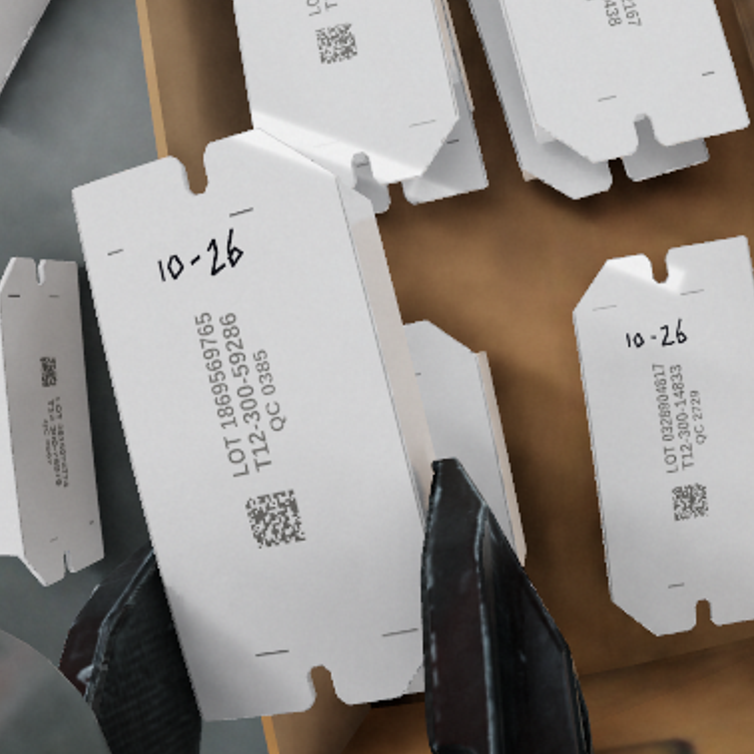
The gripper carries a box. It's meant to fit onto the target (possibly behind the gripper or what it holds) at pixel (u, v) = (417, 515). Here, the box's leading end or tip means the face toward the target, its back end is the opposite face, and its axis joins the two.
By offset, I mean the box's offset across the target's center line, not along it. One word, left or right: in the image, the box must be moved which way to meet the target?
right
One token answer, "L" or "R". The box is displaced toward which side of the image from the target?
L
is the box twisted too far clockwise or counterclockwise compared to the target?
counterclockwise
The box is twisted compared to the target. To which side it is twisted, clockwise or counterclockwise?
Counterclockwise
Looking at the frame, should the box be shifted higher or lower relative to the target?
Lower
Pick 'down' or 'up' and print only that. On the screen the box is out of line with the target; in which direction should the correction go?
down
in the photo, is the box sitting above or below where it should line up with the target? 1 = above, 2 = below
1
